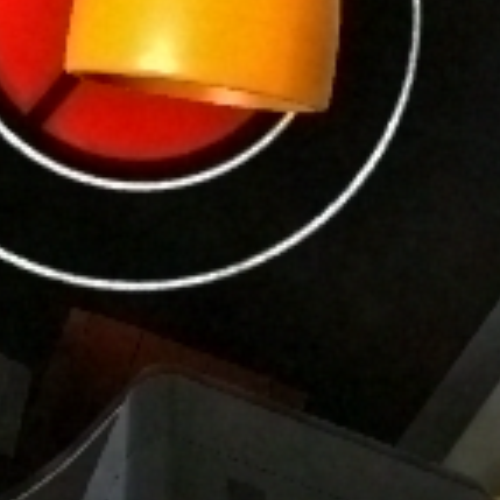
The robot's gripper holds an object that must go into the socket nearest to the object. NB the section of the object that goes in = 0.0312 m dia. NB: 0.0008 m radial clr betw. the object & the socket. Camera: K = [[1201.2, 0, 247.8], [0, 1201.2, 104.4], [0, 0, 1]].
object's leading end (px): (191, 350)
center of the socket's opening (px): (196, 92)
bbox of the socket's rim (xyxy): [80, 72, 314, 110]
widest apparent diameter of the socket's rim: 236 px
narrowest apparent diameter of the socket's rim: 15 px
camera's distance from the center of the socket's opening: 16.9 cm
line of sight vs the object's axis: 88°
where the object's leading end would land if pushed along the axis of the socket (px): (230, 89)
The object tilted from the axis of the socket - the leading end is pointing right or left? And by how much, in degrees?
13° right
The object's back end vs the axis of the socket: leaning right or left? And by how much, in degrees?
13° left
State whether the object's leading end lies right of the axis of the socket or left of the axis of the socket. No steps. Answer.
right
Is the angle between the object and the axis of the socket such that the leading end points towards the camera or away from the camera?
away
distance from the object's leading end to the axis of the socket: 0.0156 m
